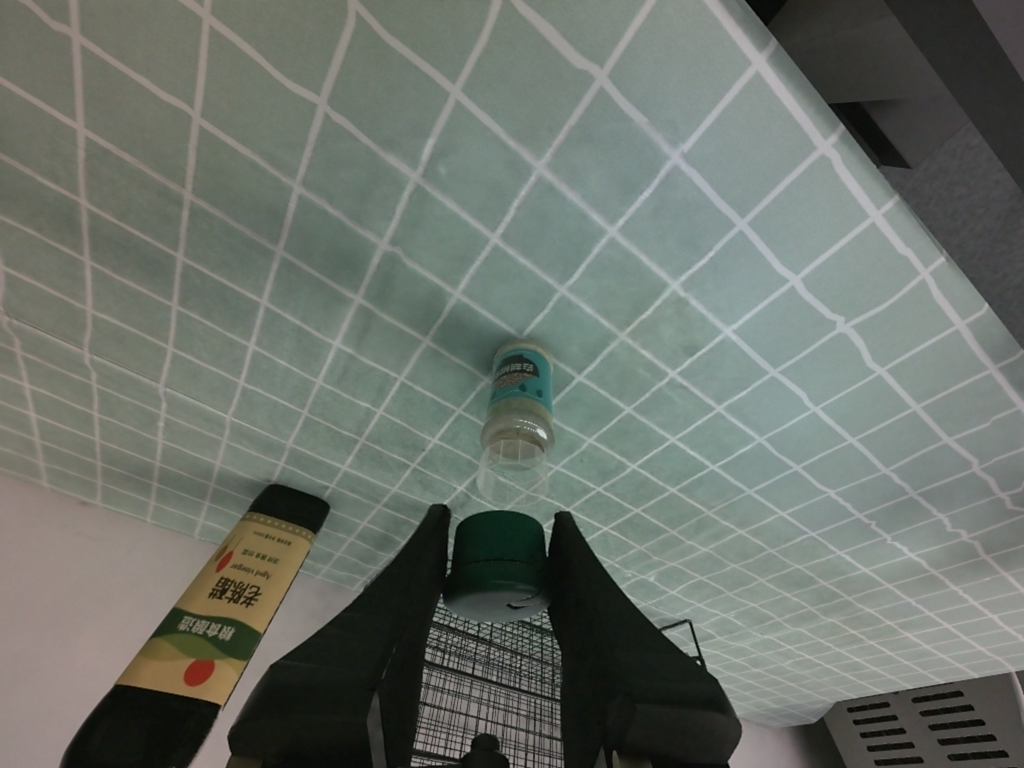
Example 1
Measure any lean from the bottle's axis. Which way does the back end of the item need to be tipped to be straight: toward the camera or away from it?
The back end needs to be tipped toward the camera.

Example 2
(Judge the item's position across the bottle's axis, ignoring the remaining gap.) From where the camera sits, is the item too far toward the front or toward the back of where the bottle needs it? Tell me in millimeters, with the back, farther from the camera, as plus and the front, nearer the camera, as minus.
-2.9 mm

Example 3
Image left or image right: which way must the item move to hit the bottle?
Image right

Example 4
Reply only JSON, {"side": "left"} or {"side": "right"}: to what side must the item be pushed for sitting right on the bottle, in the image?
{"side": "right"}

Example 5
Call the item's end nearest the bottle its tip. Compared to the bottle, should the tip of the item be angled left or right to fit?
Right.

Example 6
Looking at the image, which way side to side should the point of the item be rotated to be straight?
Right

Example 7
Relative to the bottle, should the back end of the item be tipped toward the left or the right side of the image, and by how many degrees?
Toward the left side, 4.7 degrees
